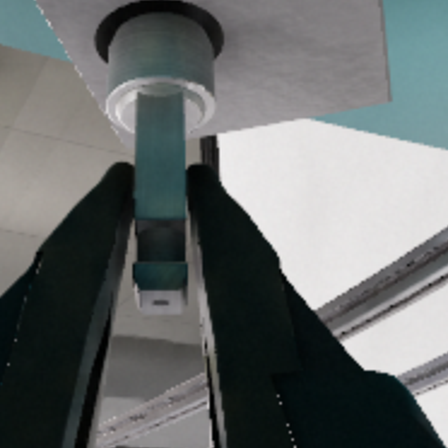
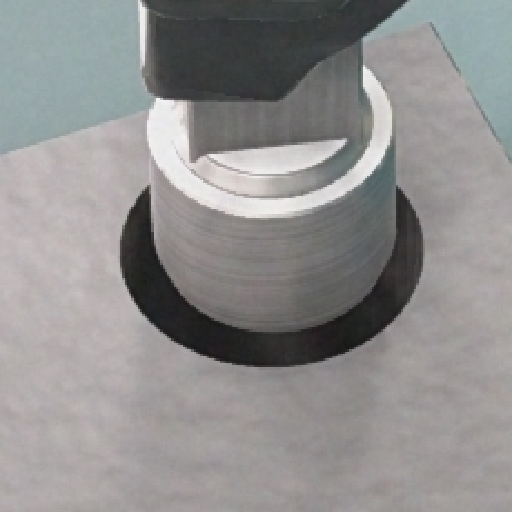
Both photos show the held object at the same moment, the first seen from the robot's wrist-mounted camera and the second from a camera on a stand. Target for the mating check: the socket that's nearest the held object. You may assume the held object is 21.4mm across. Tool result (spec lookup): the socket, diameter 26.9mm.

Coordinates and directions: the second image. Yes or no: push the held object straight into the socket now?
Yes. It's lined up and straight, so push it straight in.
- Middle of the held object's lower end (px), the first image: [160, 42]
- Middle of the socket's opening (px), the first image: [159, 42]
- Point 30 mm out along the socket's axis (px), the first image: [161, 168]
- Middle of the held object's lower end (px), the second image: [275, 250]
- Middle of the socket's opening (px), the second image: [271, 249]
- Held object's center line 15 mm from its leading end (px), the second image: [271, 135]
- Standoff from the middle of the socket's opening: 0 mm
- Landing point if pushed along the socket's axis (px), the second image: [275, 252]
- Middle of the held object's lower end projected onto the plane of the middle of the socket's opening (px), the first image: [160, 41]
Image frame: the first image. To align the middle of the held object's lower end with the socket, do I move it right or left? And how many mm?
0 mm
